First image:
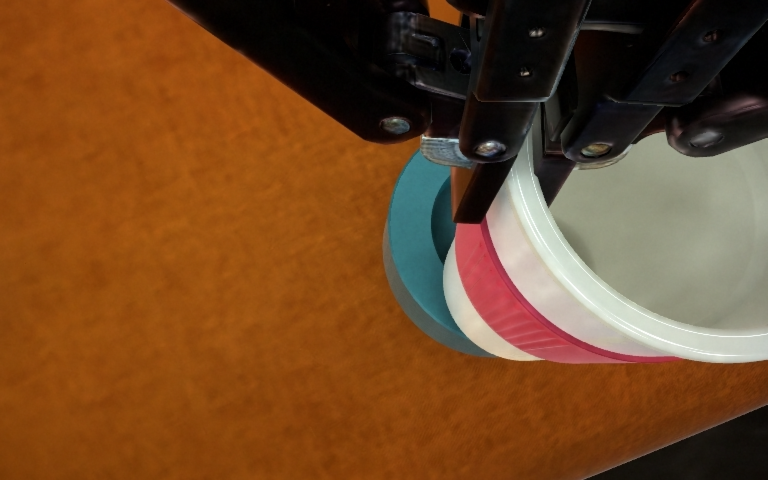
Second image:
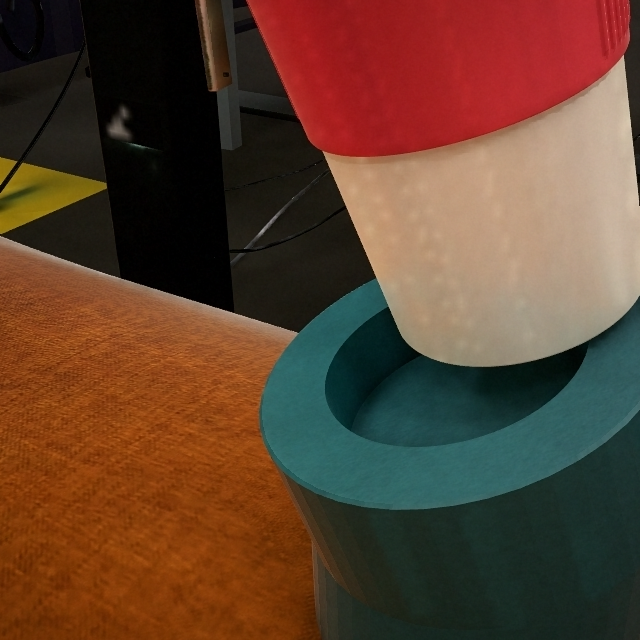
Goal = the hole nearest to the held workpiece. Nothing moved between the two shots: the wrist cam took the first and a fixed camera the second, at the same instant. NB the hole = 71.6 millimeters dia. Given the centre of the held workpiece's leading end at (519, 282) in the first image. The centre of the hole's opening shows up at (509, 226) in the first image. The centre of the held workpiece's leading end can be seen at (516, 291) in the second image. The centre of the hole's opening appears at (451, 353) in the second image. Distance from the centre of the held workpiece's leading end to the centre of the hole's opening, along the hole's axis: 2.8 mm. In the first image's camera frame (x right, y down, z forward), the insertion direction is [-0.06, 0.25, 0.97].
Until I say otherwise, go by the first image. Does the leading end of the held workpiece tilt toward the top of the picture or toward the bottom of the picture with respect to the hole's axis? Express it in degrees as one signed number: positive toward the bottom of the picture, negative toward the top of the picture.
-1
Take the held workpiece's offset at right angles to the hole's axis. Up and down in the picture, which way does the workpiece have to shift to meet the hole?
Up
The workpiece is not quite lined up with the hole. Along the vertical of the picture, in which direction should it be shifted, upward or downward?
Upward
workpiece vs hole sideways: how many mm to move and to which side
2.6 mm, left
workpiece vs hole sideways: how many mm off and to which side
2.6 mm, right
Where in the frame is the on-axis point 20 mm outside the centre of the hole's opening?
(520, 213)
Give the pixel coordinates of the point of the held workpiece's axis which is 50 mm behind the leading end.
(554, 257)
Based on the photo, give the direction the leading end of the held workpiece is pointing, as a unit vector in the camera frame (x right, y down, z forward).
[-0.06, 0.24, 0.97]
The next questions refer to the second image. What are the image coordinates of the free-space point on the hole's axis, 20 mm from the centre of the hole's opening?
(431, 292)
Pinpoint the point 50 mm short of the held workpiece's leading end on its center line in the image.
(473, 126)
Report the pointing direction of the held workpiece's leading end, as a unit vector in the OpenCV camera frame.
[0.32, 0.81, 0.50]
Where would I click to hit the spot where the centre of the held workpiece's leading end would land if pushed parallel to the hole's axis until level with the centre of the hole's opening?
(519, 299)
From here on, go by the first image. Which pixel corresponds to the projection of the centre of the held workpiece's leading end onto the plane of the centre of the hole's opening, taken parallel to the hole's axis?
(517, 283)
